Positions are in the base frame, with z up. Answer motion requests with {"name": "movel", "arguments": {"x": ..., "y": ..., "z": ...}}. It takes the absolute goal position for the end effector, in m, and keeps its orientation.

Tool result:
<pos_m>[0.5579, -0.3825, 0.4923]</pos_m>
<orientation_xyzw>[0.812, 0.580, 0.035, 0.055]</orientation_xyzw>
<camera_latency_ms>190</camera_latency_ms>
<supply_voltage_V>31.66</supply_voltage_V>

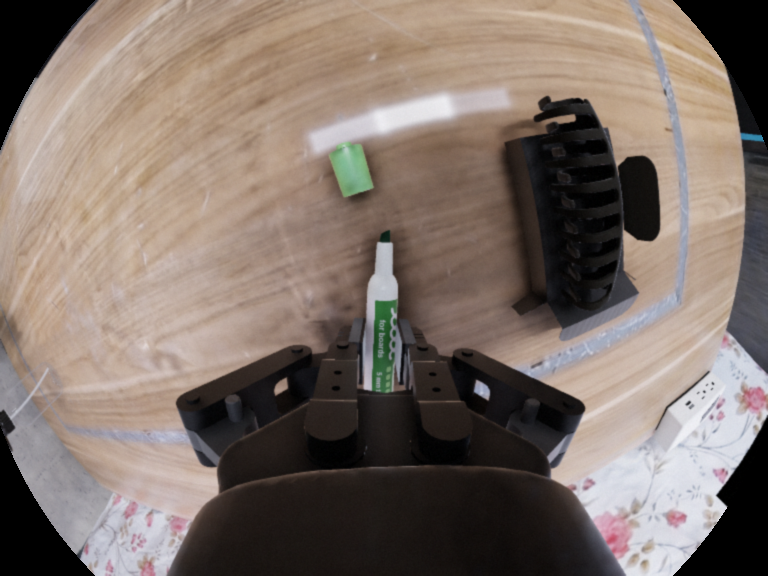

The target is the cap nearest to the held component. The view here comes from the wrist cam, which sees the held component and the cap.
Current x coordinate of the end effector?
0.5579 m

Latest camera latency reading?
190 ms
